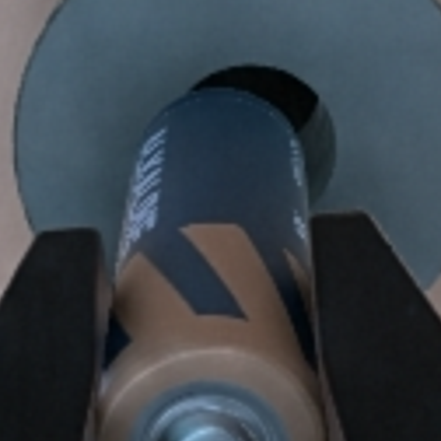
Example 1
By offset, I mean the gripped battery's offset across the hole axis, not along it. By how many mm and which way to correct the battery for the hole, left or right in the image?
2.7 mm right
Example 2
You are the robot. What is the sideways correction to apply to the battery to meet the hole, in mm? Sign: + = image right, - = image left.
+2.7 mm
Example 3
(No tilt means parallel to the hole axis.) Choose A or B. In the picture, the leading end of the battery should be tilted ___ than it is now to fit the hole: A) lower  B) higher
A
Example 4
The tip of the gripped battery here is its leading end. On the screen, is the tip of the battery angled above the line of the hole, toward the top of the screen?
Yes
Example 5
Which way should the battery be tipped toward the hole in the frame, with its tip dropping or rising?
dropping
